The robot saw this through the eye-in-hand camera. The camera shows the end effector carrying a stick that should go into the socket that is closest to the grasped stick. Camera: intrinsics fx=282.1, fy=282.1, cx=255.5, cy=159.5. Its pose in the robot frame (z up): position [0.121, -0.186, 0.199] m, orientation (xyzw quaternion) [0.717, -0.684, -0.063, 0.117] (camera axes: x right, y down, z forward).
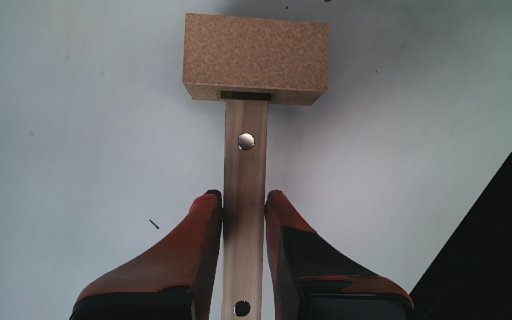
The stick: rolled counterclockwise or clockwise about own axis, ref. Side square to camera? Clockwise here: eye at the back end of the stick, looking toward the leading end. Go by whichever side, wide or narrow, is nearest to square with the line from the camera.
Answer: Clockwise

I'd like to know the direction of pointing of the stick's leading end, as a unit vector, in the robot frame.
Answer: [0.98, 0.01, -0.17]

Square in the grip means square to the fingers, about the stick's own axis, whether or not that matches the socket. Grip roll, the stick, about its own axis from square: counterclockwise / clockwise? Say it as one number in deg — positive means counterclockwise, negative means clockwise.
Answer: -7

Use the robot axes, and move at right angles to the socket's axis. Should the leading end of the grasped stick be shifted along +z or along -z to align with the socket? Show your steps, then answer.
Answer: Move right ≈ 0.1 mm, along [0.01, -1.00, 0.04]
Move farther from the camera ≈ -3.4 mm, along [-0.30, -0.04, -0.95]
z: 0.1 × 0.04 + -3.4 × -0.95 = 3.2 mm
Answer: +z

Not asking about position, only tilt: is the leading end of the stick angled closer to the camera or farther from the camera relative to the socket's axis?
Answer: Closer

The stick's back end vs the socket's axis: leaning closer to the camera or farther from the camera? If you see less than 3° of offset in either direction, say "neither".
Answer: Farther

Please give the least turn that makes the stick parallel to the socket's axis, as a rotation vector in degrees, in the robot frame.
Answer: [0, 7, -1]

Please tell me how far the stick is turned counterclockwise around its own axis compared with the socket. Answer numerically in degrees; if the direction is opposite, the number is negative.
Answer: -6

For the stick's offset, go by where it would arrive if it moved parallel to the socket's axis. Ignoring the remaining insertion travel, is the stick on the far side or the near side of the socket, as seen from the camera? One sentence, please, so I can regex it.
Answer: It is on the far side.

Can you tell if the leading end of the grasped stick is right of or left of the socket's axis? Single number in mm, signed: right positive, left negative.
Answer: -0.1

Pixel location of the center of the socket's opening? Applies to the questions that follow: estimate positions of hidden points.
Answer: (246, 96)

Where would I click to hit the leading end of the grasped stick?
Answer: (246, 100)

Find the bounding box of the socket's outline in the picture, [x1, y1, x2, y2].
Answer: [219, 90, 275, 101]

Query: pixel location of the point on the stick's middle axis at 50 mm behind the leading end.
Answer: (243, 214)

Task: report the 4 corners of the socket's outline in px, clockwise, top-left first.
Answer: (219, 90), (275, 93), (271, 101), (220, 98)

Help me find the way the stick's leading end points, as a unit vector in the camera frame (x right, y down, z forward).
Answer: [0.03, -1.00, -0.08]

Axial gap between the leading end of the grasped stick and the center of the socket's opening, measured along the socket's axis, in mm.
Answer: 0.9 mm

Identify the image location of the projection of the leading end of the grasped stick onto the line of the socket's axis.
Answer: (246, 98)

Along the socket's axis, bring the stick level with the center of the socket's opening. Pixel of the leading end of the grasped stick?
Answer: (246, 98)

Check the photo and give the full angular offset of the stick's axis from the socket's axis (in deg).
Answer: 7°
